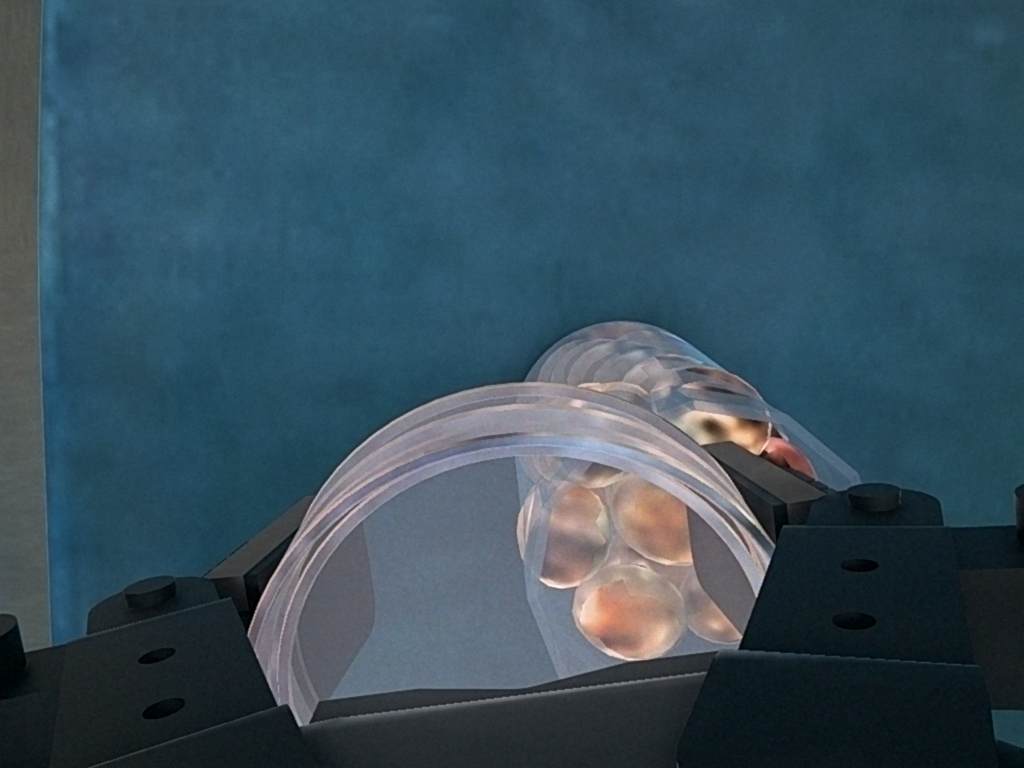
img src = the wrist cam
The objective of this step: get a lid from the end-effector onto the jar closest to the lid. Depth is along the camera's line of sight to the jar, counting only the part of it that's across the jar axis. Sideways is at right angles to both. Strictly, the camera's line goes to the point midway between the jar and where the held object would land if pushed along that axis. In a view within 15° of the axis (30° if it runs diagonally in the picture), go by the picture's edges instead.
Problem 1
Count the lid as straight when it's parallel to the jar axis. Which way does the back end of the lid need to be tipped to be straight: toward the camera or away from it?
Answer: The back end needs to be tipped toward the camera.

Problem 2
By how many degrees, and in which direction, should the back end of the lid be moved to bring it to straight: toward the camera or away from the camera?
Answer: 6°, toward the camera

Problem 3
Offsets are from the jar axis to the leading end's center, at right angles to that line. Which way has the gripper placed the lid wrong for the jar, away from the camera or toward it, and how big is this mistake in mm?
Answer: Toward the camera, 11.6 mm.

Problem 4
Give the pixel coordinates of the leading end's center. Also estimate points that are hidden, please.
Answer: [528, 615]

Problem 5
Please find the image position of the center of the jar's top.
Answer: [707, 577]

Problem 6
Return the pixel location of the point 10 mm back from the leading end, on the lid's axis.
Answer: [533, 663]

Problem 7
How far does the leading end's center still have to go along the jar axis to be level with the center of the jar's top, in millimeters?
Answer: 17.9 mm

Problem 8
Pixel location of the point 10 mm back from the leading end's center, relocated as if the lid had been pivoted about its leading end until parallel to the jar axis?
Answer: [532, 654]

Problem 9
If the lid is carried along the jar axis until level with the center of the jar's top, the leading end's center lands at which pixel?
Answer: [522, 562]
